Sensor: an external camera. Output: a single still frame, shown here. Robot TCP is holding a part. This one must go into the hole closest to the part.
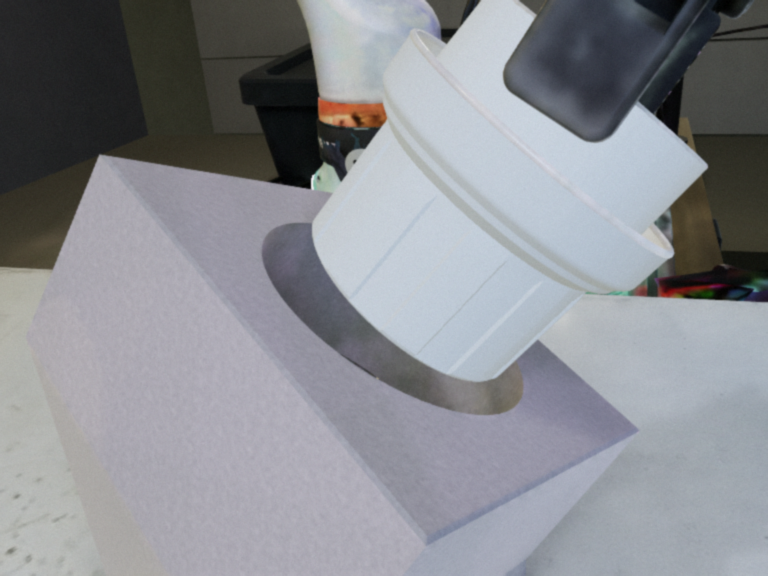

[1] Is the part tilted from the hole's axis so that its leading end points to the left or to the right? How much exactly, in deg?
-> Left, 8°
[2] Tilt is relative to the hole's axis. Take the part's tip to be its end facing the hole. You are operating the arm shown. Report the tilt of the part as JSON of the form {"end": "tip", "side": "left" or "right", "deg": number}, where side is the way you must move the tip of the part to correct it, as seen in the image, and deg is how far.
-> {"end": "tip", "side": "right", "deg": 8}
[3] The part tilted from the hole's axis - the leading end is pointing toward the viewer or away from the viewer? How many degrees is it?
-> 0°
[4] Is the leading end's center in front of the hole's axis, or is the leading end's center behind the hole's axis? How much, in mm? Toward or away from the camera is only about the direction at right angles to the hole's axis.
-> Behind, 0.3 mm
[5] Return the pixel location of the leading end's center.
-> [408, 293]
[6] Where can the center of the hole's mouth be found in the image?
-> [397, 308]
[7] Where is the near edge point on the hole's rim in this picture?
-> [359, 367]
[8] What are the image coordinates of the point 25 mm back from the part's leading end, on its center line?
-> [475, 216]
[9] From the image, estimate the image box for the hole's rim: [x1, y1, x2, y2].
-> [262, 222, 523, 415]
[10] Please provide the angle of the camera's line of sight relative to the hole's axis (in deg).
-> 68°
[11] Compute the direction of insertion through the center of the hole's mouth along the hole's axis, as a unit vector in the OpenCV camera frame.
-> [-0.50, 0.79, 0.37]
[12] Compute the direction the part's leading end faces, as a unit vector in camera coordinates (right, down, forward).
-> [-0.60, 0.70, 0.37]
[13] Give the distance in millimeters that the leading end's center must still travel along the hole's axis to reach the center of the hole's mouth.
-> 4.7 mm
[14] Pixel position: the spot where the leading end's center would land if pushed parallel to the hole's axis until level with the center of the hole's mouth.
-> [398, 308]
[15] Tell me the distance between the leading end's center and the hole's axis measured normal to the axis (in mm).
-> 0.3 mm
